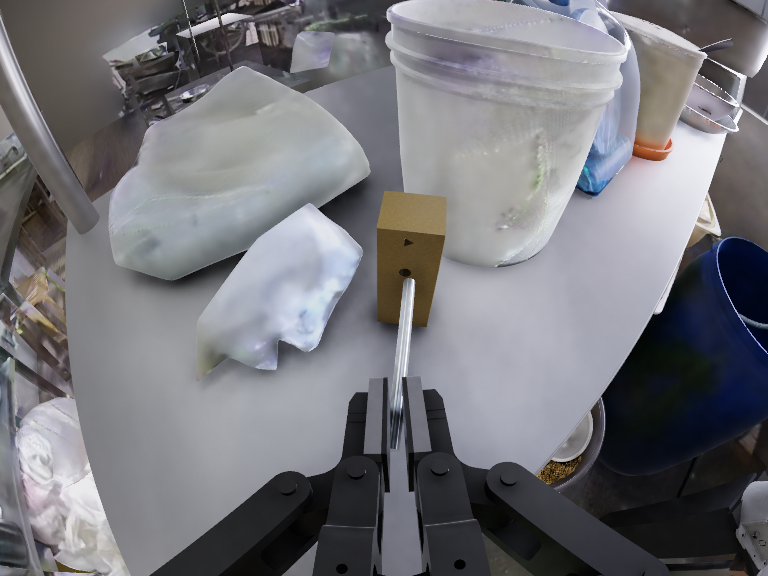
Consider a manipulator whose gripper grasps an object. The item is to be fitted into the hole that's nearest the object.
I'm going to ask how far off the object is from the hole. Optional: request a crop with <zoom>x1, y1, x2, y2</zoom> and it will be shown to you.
<zoom>370, 220, 480, 330</zoom>
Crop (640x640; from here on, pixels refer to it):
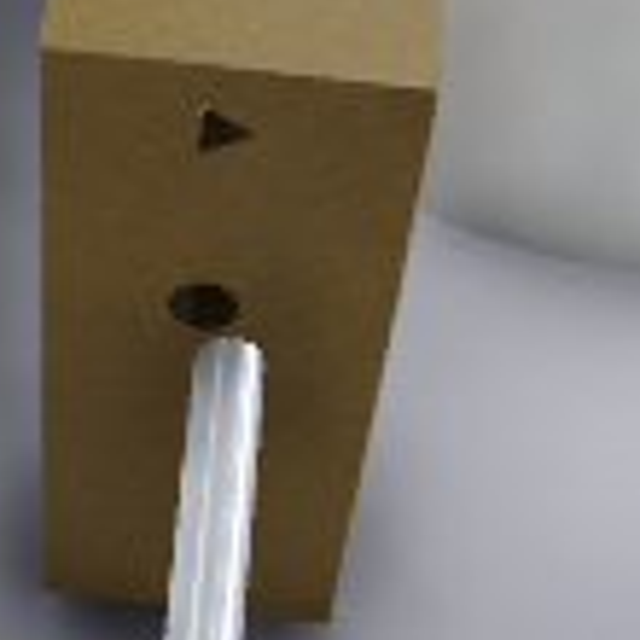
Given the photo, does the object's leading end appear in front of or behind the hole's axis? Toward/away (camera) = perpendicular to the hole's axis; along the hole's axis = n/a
In front
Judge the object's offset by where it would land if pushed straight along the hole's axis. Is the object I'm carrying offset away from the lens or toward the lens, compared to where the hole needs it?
It's offset toward the lens.
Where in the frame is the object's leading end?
[229, 359]
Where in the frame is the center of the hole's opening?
[203, 306]
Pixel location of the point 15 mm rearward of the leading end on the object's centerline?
[215, 505]
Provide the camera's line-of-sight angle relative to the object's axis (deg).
52
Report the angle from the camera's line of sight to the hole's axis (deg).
50
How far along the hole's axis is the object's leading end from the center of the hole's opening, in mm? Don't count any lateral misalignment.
7 mm
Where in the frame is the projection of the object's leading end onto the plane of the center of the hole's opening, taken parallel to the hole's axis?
[236, 294]
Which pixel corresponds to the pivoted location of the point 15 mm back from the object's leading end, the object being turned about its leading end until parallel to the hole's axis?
[212, 505]
